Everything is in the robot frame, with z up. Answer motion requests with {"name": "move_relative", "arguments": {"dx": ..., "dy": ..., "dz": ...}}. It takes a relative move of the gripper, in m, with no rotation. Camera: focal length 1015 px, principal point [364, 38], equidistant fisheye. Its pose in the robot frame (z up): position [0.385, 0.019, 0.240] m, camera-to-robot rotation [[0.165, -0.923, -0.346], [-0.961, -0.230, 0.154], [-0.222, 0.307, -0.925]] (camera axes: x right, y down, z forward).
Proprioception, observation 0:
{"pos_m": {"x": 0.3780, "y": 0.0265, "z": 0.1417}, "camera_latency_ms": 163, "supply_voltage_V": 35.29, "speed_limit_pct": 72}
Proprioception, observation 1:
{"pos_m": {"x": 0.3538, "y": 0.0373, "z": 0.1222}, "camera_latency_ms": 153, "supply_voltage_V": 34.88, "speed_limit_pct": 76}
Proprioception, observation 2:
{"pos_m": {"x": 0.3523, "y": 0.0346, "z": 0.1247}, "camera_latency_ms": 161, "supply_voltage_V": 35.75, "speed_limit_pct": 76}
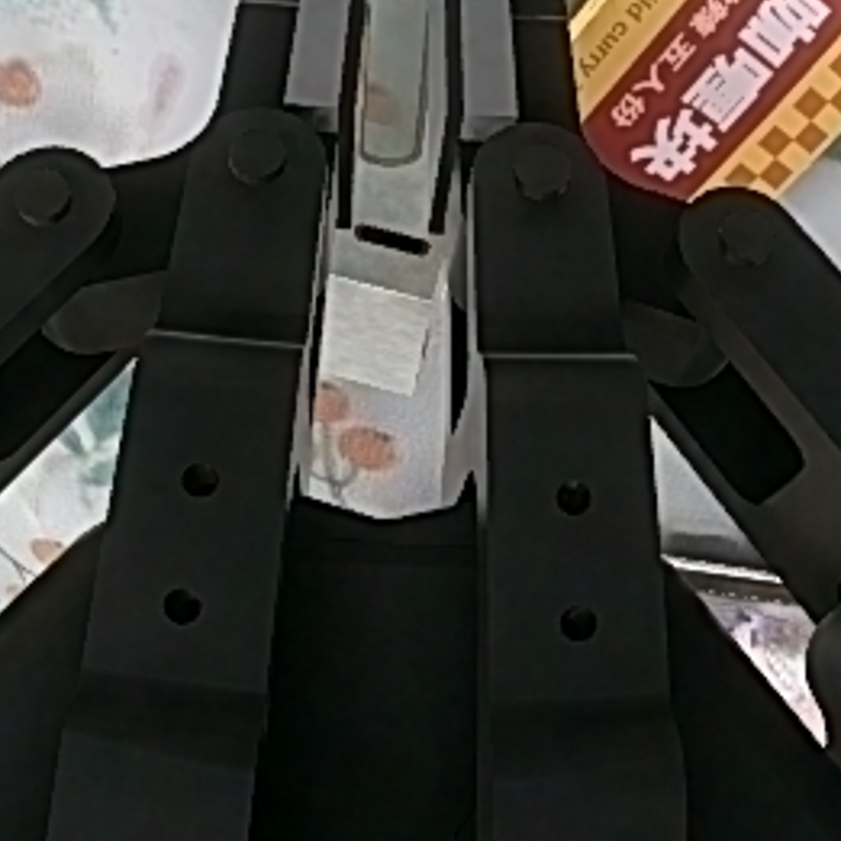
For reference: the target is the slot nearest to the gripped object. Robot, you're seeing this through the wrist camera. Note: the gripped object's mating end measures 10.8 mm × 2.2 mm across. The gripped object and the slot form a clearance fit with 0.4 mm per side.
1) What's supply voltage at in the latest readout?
35.75 V
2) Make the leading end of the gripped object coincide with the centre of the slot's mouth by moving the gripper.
{"name": "move_relative", "arguments": {"dx": -0.0199, "dy": -0.0023, "dz": -0.0102}}
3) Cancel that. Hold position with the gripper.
{"name": "move_relative", "arguments": {"dx": 0.0000, "dy": 0.0000, "dz": 0.0000}}
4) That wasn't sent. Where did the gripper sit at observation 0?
{"x": 0.3780, "y": 0.0265, "z": 0.1417}
